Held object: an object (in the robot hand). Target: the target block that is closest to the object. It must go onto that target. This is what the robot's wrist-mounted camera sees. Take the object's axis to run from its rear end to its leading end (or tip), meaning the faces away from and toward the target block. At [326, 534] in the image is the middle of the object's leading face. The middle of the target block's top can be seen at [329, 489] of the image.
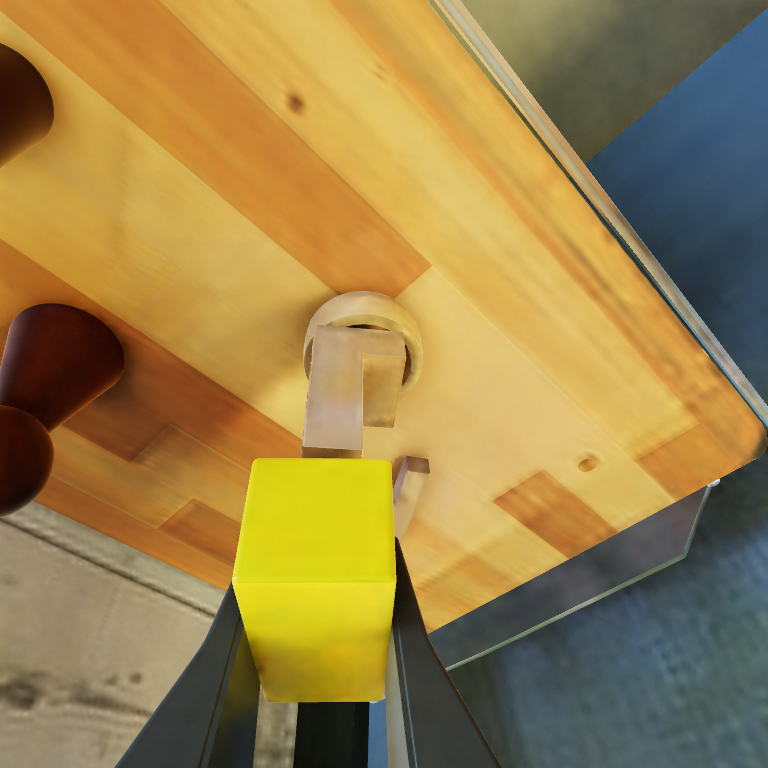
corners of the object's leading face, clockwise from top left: [252, 455], [391, 456], [381, 593], [276, 593]
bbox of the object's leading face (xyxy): [252, 455, 391, 593]
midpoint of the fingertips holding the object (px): [330, 553]
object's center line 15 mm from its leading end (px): [323, 592]
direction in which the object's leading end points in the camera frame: [-0.02, -0.69, 0.72]
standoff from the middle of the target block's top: 14.3 mm
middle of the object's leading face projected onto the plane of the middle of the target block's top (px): [328, 490]
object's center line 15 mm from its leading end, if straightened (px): [323, 589]
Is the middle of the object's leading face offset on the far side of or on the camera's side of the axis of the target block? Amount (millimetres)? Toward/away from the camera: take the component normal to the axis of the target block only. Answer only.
0.1 mm to the far side
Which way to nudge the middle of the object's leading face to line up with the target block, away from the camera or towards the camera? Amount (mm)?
0.1 mm towards
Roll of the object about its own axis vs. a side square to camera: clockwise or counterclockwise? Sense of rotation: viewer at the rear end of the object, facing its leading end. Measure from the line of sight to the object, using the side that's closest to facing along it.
counterclockwise
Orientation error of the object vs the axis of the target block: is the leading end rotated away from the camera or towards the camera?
towards
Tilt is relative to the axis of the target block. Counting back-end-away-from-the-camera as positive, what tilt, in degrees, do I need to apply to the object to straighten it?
-6.1 degrees
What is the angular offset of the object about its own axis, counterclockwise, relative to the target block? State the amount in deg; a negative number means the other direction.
+4.2
